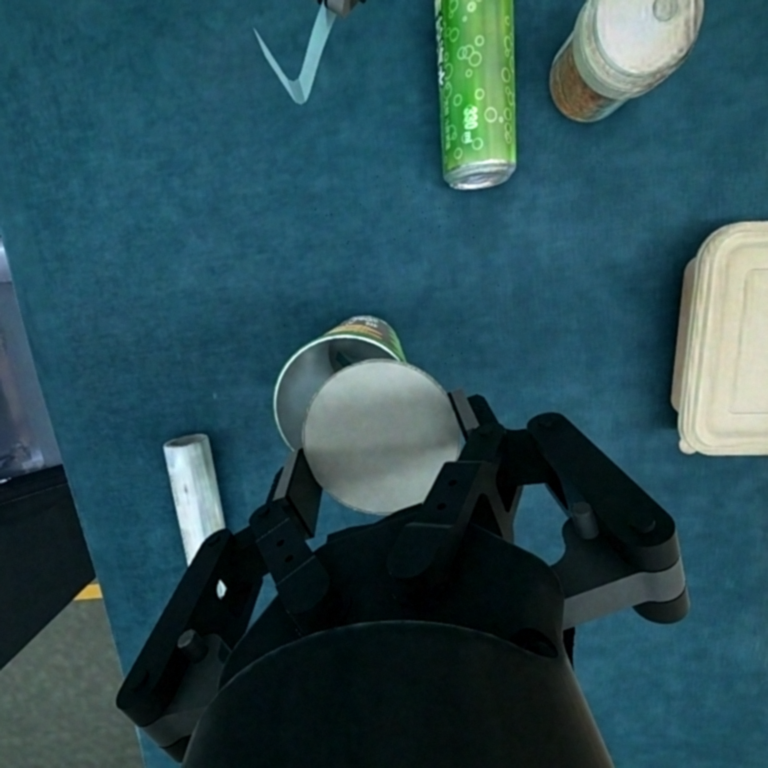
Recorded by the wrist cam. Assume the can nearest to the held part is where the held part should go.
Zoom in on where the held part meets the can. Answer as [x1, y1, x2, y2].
[150, 300, 550, 700]
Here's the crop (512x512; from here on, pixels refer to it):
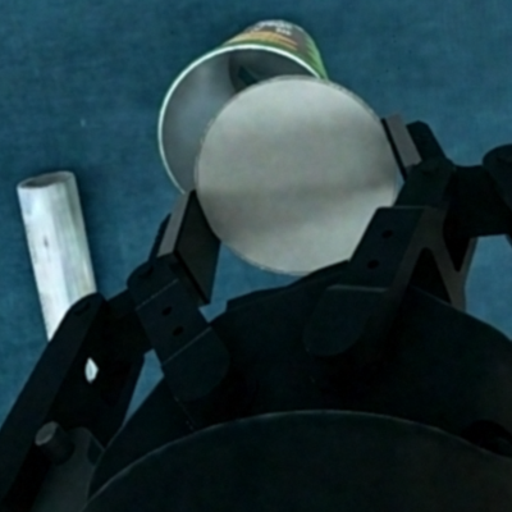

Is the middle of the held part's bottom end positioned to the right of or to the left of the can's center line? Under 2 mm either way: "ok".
right

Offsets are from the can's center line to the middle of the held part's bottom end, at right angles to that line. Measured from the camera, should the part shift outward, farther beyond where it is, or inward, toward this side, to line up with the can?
Inward

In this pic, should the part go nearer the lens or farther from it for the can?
Nearer

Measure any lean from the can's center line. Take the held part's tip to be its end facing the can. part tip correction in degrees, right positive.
-5.2

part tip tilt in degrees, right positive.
5.2

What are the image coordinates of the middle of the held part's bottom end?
(296,173)

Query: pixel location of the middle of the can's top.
(251,137)

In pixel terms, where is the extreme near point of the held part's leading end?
(312,76)

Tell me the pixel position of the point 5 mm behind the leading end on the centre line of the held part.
(295,177)

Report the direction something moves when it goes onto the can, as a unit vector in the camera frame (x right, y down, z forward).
[0.00, -0.20, 0.98]

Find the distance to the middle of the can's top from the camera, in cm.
19.8 cm

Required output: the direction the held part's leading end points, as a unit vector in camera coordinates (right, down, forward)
[0.08, -0.14, 0.99]

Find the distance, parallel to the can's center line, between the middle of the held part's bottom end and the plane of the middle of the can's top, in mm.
5.9 mm

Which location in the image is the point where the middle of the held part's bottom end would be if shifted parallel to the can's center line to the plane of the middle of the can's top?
(296,168)
